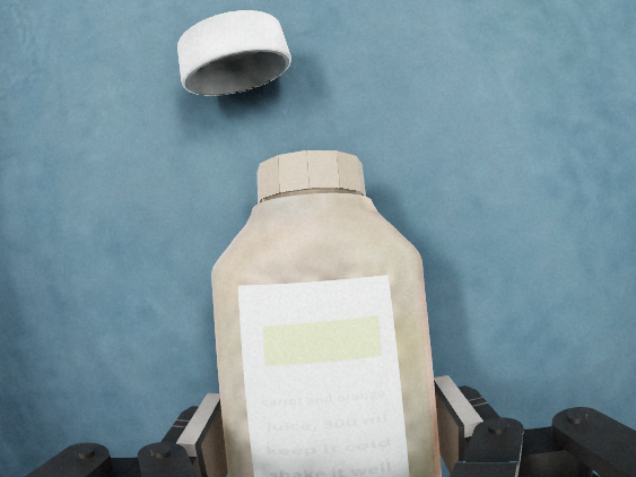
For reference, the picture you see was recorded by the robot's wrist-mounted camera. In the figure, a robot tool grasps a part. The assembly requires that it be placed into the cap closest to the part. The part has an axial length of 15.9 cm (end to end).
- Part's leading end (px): [309, 168]
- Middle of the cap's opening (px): [237, 74]
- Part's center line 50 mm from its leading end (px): [321, 318]
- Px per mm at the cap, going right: 2.7
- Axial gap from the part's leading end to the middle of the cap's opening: 40.6 mm
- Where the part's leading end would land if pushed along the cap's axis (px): [279, 60]

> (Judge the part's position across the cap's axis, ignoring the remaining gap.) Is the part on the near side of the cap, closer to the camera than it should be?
Yes

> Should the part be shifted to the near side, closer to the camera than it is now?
No

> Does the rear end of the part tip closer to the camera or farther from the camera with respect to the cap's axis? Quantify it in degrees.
Closer, 11 degrees

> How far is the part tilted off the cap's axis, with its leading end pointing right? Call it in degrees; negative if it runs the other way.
12

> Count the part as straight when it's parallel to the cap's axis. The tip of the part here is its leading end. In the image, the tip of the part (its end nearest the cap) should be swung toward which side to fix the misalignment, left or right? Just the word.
left
